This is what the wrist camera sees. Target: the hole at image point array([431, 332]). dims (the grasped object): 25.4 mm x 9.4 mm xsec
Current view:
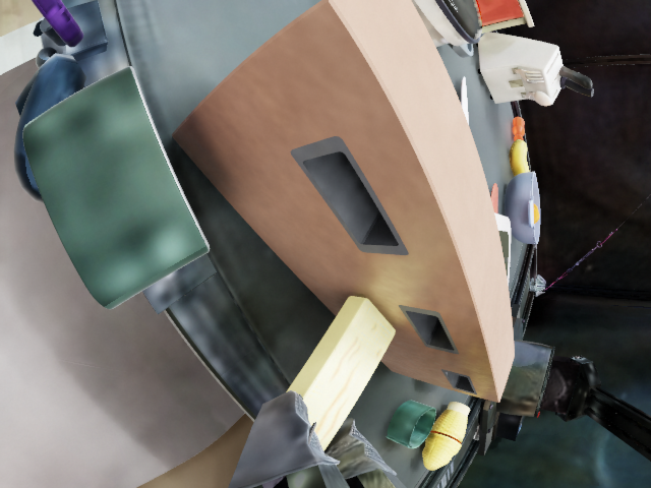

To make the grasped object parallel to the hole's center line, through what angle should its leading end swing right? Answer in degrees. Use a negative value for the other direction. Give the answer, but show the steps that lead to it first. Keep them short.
Leading end at (374, 313)
30 mm back along its center line: (335, 377)
If it were straight, that would be at (337, 378)
The difference has a component of 2.4 px left
At about 2.64 px/mm, that's 2.4 / 2.64 = 0.9 mm
Its back end leans asin(0.9 / 30) = 2° that way, so its leading end points right
=> -2
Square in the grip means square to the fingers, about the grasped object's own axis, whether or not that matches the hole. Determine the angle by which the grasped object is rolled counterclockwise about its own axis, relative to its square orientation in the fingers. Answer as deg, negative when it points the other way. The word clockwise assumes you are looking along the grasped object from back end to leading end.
8
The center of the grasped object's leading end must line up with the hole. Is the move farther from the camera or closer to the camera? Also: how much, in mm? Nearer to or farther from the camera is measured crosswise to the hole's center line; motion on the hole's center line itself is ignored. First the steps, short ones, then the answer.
Leading end at (374, 313), hole at (431, 332)
Gap along the axis ≈ 1.5 mm
Pushed straight in, it lands at (376, 310)
Its miss has a component of 3.0 px farther from the camera
Scale that way ≈ 0.88 px/mm
Offset = 3.0 / 0.88 = 3.4 mm
=> Closer, 3.4 mm
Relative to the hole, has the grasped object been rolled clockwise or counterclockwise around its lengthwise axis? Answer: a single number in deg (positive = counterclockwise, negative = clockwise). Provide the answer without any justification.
6
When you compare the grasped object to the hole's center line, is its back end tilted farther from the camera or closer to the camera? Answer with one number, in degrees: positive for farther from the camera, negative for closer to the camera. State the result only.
0
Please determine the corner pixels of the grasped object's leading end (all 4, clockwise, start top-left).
(349, 293), (367, 296), (397, 331), (380, 327)
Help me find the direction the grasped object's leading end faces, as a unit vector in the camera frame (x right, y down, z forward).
[0.53, -0.73, 0.43]
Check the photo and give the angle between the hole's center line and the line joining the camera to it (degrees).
70°
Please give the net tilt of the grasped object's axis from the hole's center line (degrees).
2°
